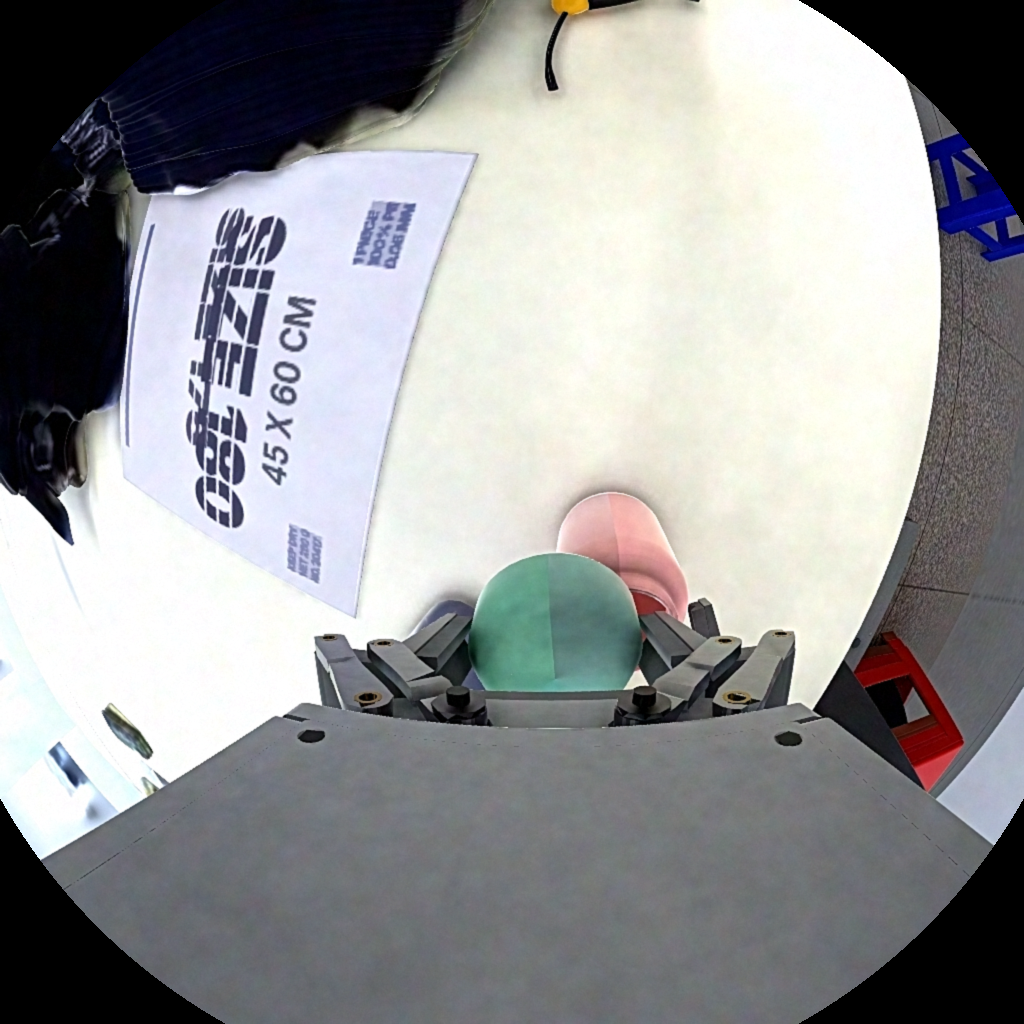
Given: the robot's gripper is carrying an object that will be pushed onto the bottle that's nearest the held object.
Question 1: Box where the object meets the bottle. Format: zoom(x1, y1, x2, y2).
zoom(380, 330, 810, 760)
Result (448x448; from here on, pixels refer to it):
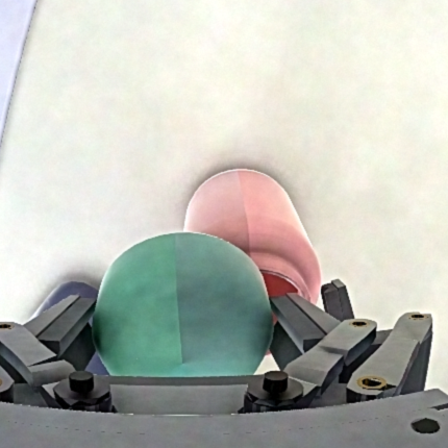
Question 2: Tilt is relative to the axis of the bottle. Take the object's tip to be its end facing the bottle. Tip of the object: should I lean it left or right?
Right.
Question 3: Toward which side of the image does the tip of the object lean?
Left
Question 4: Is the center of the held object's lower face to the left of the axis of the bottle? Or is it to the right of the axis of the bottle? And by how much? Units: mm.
32 mm left
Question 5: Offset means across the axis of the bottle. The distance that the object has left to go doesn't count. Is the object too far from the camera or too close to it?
Too close to the camera, by 14 mm.
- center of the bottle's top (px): (252, 316)
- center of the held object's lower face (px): (182, 302)
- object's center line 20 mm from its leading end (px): (182, 329)
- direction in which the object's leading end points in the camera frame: [0.09, -0.32, 0.94]
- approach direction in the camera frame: [0.17, -0.32, 0.93]
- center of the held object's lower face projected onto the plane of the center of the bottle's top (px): (183, 292)
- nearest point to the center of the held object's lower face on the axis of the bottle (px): (253, 326)
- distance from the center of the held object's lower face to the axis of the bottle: 35 mm
